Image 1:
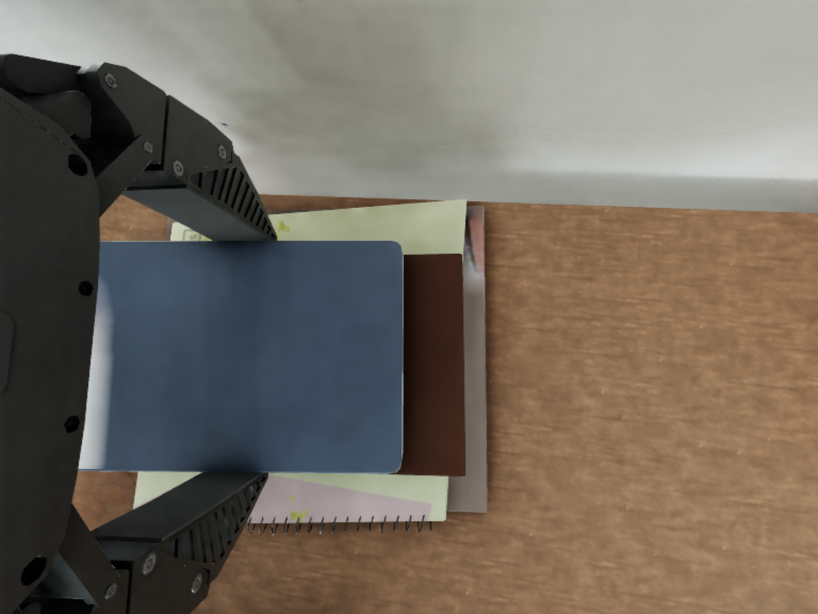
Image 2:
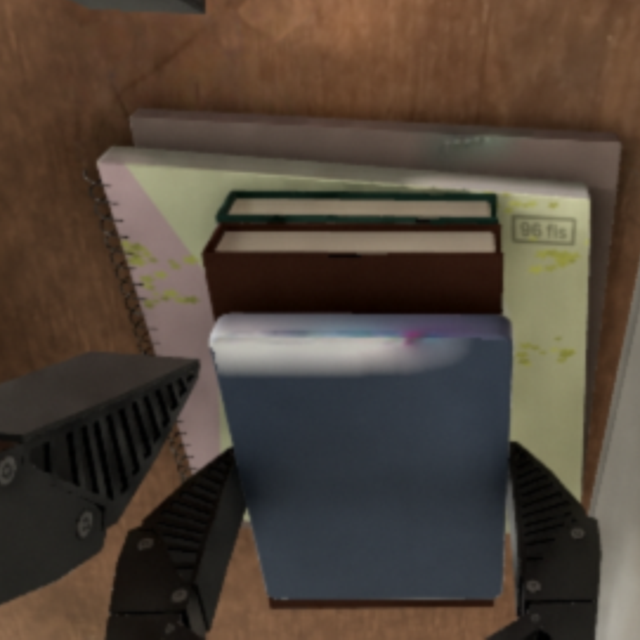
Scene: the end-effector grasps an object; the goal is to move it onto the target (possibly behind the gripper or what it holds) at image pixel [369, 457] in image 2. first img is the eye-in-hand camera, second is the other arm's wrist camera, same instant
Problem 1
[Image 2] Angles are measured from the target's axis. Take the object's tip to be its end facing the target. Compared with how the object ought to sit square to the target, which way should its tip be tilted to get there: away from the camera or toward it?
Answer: Away from the camera
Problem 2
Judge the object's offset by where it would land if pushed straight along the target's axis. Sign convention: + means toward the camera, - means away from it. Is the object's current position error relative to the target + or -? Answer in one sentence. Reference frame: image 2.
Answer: The error is +.
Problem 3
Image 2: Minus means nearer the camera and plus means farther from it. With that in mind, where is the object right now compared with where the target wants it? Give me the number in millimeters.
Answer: -7.5 mm
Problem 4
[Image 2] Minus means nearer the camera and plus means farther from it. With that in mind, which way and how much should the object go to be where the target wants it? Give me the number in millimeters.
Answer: +7.5 mm
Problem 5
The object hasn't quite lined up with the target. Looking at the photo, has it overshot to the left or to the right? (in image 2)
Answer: It has overshot to the right.
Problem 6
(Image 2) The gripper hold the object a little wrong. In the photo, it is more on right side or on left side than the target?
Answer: Right side
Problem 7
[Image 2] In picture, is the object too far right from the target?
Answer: Yes
